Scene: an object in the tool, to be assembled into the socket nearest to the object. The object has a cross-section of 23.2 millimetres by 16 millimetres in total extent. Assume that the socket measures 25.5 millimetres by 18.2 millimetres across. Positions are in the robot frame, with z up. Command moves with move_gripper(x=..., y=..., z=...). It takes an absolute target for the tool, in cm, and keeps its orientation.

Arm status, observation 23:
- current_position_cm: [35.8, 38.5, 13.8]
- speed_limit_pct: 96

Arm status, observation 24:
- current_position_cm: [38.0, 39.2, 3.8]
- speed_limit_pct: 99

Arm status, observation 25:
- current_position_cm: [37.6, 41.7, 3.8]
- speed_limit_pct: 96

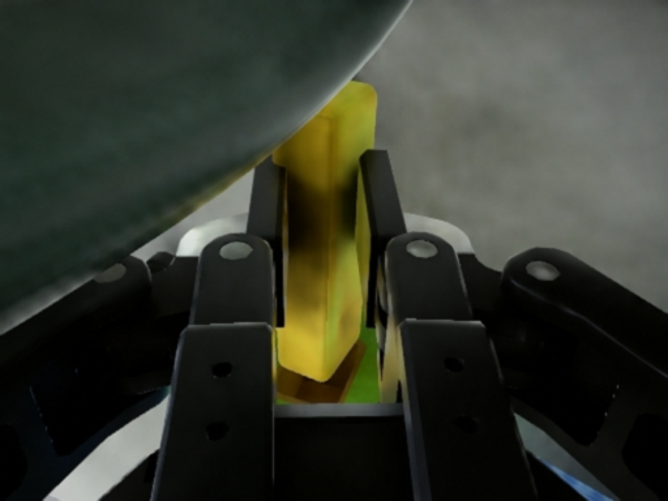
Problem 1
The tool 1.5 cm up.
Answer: move_gripper(x=37.6, y=41.7, z=5.3)
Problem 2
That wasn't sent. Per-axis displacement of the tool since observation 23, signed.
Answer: [1.8, 3.2, -10.0]
